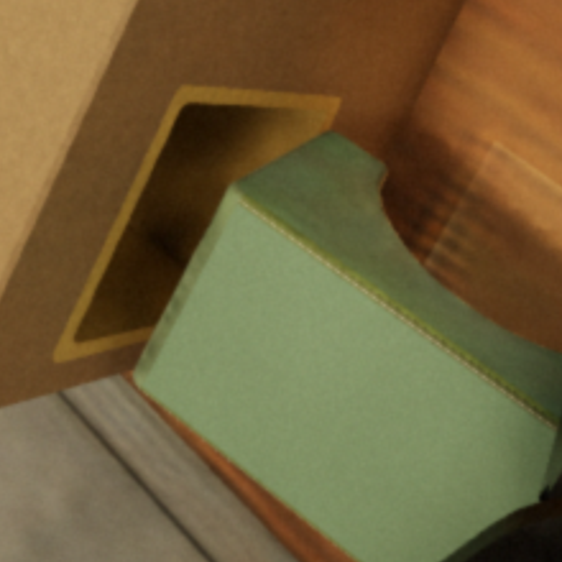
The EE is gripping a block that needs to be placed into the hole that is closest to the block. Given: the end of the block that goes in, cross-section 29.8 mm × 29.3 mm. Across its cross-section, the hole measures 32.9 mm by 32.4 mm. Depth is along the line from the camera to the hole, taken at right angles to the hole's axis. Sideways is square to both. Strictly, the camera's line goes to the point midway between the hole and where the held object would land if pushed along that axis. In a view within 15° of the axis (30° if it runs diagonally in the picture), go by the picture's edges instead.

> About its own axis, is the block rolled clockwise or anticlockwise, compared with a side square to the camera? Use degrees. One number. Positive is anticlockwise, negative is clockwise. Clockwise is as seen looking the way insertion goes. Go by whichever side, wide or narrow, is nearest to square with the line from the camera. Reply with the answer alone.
33

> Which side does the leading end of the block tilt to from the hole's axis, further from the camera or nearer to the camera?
nearer

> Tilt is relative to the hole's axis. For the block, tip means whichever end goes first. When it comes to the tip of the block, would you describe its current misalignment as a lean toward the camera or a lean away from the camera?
Toward

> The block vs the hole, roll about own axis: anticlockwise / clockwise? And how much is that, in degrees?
anticlockwise, 8°

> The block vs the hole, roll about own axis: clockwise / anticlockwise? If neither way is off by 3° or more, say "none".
anticlockwise
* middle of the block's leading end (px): [234, 242]
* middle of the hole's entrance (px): [212, 216]
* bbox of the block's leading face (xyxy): [123, 124, 330, 379]
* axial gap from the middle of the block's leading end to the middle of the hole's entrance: 5.0 mm
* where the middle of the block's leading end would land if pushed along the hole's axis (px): [208, 222]
